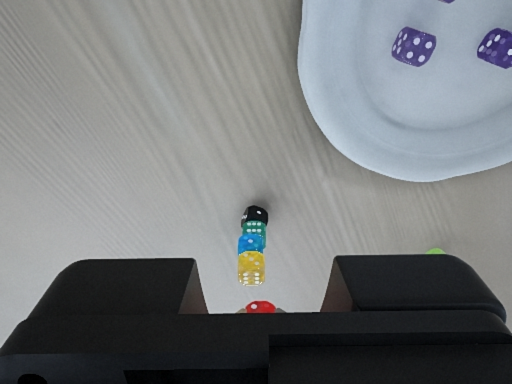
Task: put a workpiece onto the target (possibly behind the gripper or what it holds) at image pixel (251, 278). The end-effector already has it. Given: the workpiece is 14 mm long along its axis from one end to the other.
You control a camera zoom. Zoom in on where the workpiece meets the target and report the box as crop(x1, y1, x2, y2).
crop(200, 230, 300, 330)
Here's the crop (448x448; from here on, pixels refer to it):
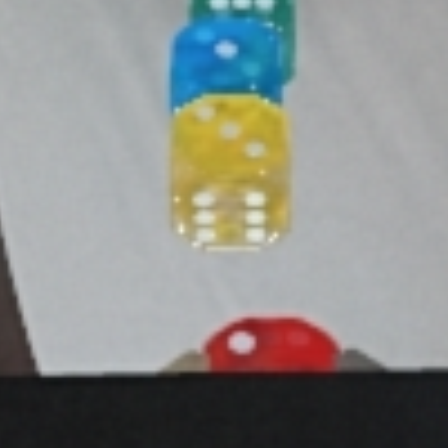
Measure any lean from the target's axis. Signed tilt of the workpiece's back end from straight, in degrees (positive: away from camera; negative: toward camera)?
-4°
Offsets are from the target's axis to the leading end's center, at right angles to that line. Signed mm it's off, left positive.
-4 mm
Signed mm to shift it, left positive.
4 mm
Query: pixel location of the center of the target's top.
[230, 217]
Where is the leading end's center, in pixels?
[270, 357]
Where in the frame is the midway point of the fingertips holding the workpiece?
[263, 386]
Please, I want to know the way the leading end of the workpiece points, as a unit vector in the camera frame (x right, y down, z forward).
[-0.01, -0.50, 0.86]
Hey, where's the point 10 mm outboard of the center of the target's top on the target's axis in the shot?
[229, 288]
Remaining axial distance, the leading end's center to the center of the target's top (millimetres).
19 mm
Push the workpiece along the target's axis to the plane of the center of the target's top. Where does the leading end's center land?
[268, 216]
